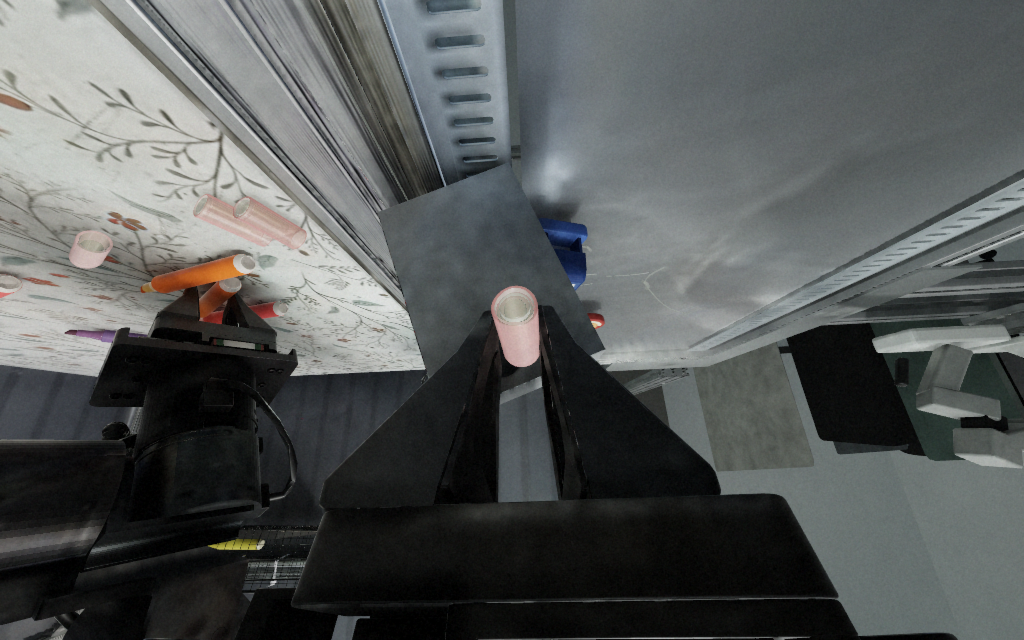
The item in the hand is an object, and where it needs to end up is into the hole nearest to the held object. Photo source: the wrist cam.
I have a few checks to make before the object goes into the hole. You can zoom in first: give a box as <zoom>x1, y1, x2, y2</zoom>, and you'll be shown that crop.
<zoom>450, 280, 580, 410</zoom>
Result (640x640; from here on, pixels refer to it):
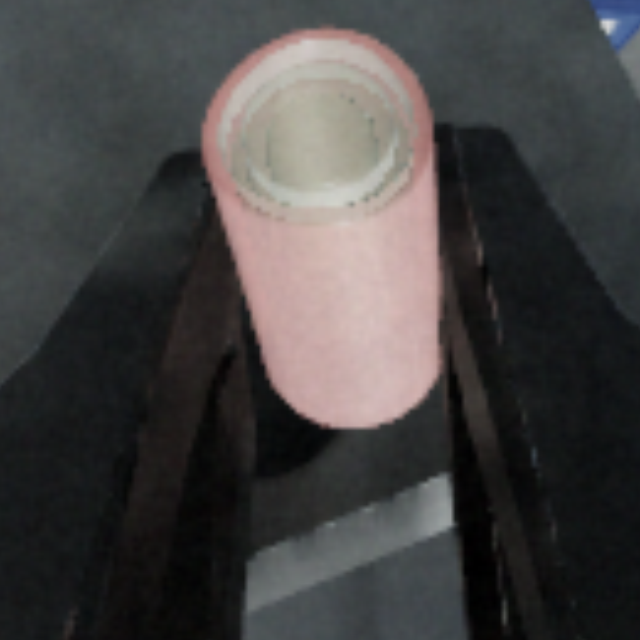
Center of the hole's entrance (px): (249, 373)
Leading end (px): (353, 343)
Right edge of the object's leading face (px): (444, 341)
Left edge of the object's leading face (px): (263, 345)
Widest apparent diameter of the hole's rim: 214 px
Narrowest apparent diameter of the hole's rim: 206 px
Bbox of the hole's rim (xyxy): [144, 271, 355, 480]
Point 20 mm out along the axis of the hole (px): (219, 315)
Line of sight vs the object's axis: 23.6°
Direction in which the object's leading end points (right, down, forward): [0.09, 0.48, 0.87]
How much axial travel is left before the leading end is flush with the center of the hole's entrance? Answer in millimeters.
Can't tell exactly when looking along the axis: probably 3 to 18 mm. A side view would help.
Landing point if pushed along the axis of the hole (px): (357, 359)
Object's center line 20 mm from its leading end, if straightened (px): (339, 276)
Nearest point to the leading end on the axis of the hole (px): (241, 358)
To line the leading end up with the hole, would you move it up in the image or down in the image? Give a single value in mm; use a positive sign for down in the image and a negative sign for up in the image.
1
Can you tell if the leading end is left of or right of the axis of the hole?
Right
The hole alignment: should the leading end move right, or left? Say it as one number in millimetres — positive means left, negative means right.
9
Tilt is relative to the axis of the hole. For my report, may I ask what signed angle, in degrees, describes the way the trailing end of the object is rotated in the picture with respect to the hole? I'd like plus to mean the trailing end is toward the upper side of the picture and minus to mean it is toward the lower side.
+9.7°
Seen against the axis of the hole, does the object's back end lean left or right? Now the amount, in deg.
0.8° left
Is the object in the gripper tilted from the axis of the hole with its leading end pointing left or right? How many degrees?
0.8° right
